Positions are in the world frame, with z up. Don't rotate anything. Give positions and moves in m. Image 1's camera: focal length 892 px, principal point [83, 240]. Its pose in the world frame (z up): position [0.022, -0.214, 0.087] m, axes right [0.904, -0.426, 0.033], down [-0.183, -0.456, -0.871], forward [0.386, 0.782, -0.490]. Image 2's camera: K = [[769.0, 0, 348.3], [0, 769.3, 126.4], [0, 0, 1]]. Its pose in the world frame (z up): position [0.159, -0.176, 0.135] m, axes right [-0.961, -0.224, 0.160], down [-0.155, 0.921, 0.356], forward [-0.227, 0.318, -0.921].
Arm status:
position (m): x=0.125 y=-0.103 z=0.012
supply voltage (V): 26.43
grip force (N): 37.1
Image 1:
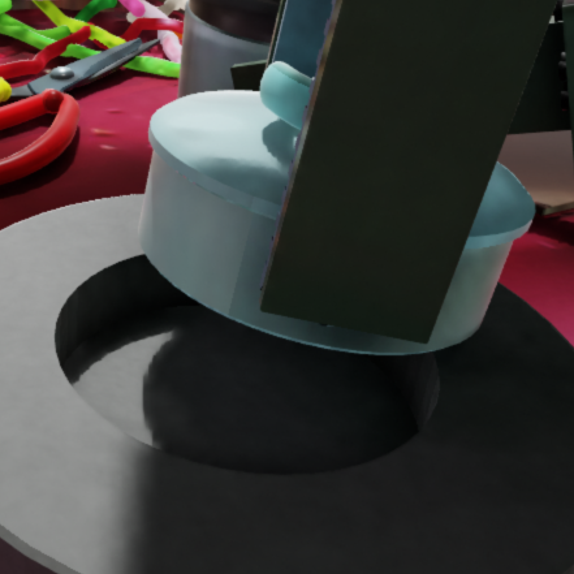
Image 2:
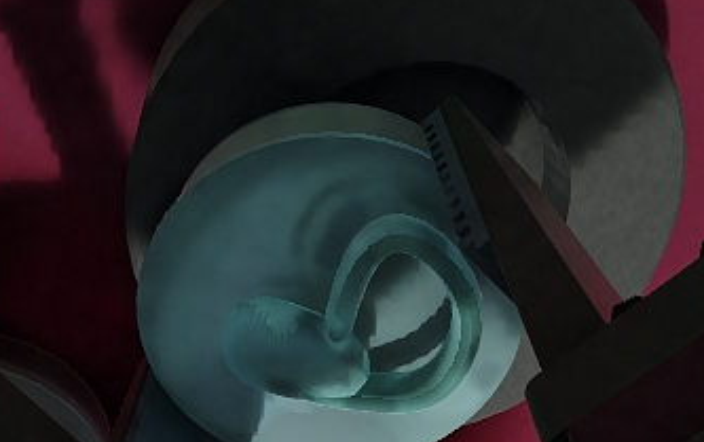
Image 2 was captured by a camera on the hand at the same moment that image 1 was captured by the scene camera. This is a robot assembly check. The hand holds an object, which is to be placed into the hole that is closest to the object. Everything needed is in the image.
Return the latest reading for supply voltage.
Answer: 26.43 V
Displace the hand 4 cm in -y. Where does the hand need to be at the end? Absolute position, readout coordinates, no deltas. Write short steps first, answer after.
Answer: Now at x=0.125 y=-0.103 z=0.012
Move by x=0.000 y=-0.040 z=0.000
x: 0.125 + 0.000 = 0.125
y: -0.103 - 0.040 = -0.143
z: 0.012 + 0.000 = 0.012
Answer: x=0.125 y=-0.143 z=0.012
